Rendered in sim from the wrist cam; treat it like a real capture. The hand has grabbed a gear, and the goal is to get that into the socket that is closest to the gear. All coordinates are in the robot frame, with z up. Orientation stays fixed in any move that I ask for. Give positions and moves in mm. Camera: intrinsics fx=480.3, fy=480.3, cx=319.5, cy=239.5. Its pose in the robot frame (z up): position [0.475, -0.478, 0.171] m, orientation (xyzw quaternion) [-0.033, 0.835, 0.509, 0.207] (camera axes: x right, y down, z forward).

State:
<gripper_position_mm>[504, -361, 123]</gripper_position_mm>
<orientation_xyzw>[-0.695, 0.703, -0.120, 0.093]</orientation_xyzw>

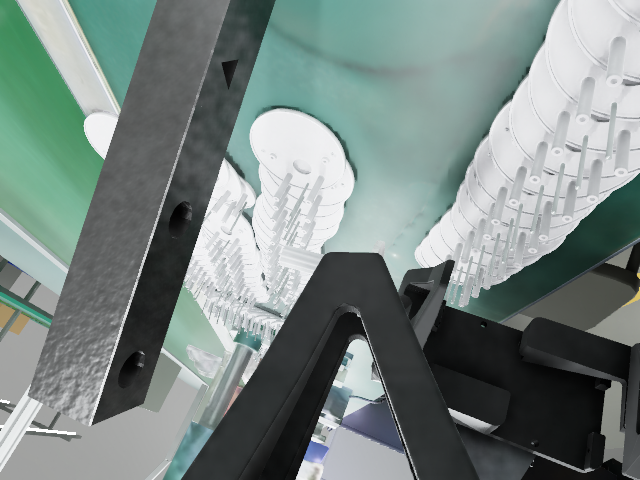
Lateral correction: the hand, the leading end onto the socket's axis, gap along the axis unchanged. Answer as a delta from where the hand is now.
[0, -3, 1]
